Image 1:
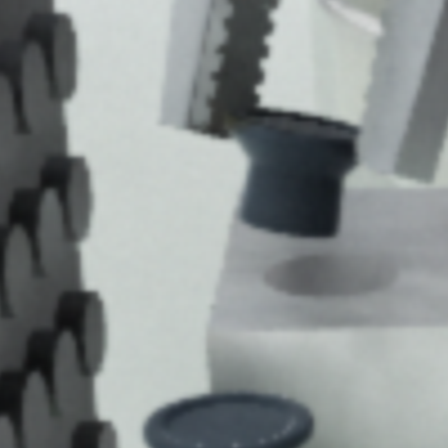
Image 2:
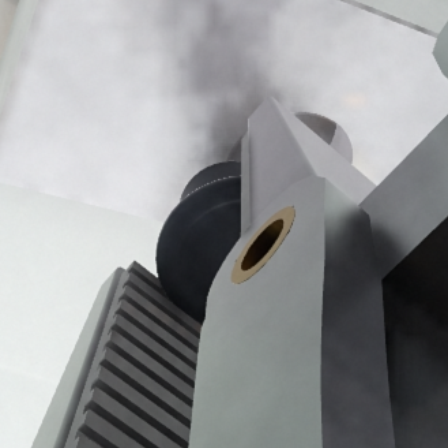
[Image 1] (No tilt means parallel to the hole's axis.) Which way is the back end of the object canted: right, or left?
It's canted right.
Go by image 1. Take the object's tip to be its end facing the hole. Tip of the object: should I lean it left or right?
Right.
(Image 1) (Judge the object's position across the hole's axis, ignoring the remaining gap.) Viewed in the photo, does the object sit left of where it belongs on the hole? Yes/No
Yes
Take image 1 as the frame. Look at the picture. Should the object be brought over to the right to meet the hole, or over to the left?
right
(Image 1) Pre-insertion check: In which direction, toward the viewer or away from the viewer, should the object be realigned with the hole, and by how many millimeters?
Toward the viewer, 9.1 mm
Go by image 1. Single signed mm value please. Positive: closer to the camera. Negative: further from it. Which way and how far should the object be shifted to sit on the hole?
9.1
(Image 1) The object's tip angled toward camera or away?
toward
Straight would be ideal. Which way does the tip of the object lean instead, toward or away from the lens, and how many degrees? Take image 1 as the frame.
Toward the lens, 8°
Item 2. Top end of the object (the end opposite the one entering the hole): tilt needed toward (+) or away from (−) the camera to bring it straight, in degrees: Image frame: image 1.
8°
